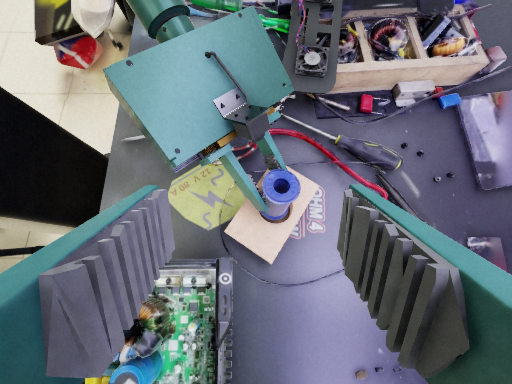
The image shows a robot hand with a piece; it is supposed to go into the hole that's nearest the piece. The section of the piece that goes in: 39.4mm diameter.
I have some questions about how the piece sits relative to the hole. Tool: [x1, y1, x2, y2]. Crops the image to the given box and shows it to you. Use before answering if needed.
[210, 160, 310, 260]
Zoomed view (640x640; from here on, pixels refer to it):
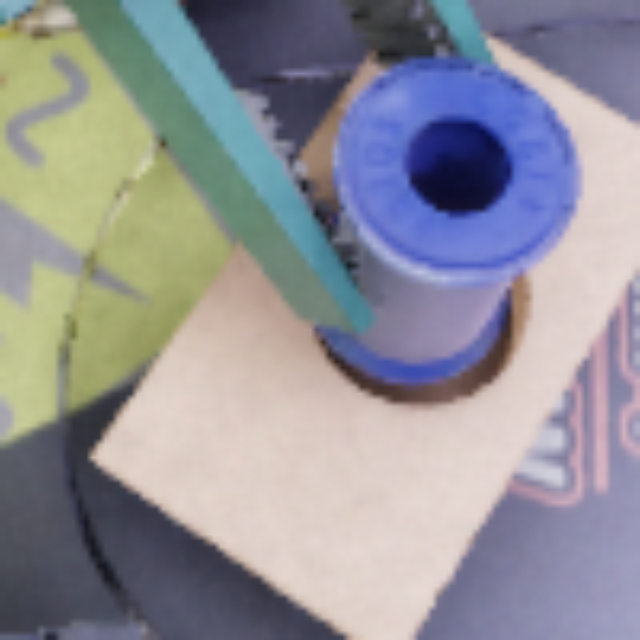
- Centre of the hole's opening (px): (418, 294)
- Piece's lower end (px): (407, 286)
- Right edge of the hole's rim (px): (530, 294)
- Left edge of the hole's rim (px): (306, 294)
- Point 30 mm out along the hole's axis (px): (433, 259)
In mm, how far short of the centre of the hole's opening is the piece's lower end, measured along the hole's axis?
Hard to tell when looking along the axis: probably 0 to 17 mm. A look from the side would settle it.
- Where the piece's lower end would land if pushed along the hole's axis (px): (405, 291)
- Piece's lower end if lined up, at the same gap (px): (420, 290)
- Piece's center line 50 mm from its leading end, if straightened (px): (431, 219)
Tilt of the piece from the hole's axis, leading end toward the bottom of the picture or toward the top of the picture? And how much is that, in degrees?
Down, 9°
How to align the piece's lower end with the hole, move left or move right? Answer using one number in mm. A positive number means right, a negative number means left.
+2.6
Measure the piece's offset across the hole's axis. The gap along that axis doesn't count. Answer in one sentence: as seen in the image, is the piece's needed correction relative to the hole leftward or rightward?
Its needed correction is rightward.
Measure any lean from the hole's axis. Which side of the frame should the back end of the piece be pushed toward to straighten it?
Left
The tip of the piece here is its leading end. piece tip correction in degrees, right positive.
5
